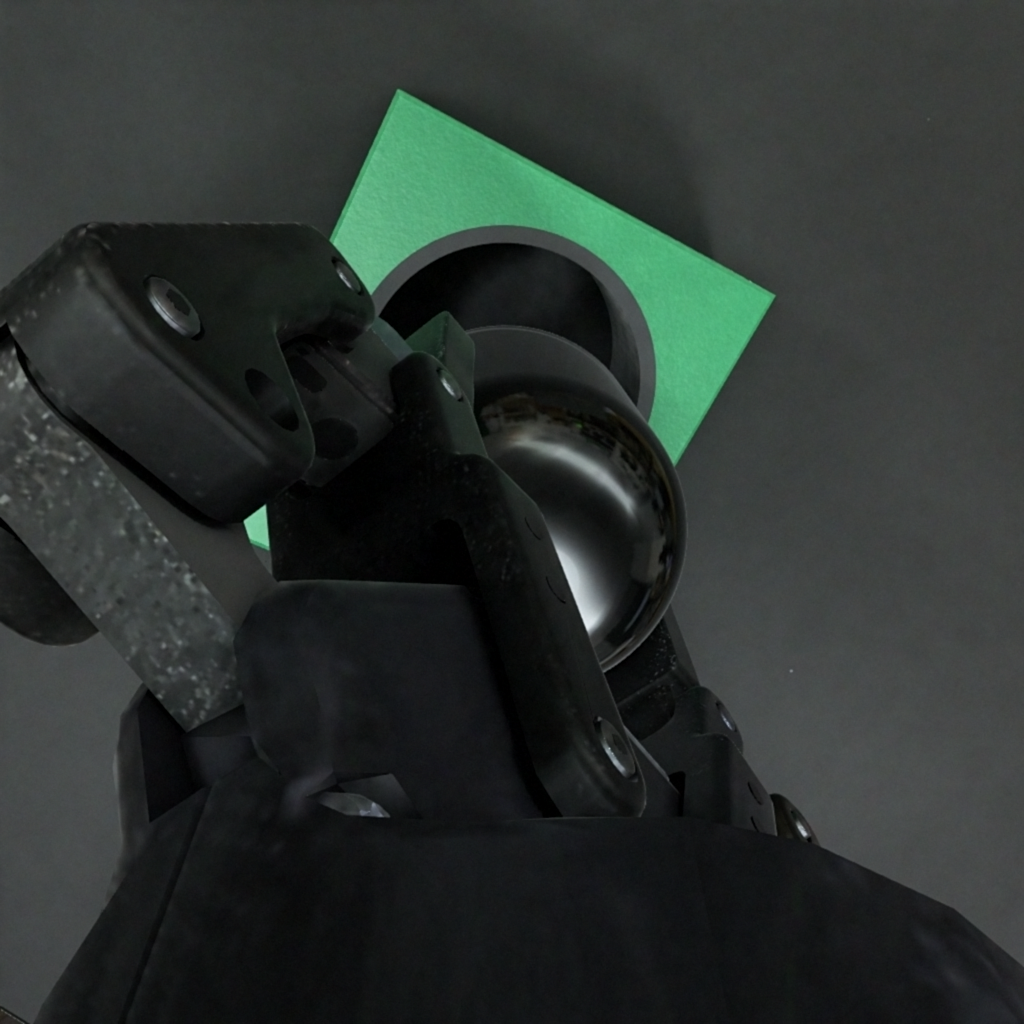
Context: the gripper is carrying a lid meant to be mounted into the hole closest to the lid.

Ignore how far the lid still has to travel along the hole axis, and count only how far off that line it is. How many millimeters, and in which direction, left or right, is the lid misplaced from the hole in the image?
4.1 mm, left
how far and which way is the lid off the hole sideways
4.1 mm left
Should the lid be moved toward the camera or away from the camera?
toward the camera
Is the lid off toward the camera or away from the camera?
away from the camera
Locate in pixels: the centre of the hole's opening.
(502, 385)
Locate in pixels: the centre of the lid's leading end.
(502, 465)
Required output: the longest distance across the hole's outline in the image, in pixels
280 px
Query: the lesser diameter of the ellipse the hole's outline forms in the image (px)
270 px
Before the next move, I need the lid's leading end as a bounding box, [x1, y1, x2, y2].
[360, 325, 641, 592]
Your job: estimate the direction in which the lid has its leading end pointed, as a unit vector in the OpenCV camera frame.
[-0.10, -0.37, 0.93]
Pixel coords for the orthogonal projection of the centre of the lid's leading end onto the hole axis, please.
(506, 399)
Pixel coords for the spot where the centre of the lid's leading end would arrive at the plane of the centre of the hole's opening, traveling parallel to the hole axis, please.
(498, 448)
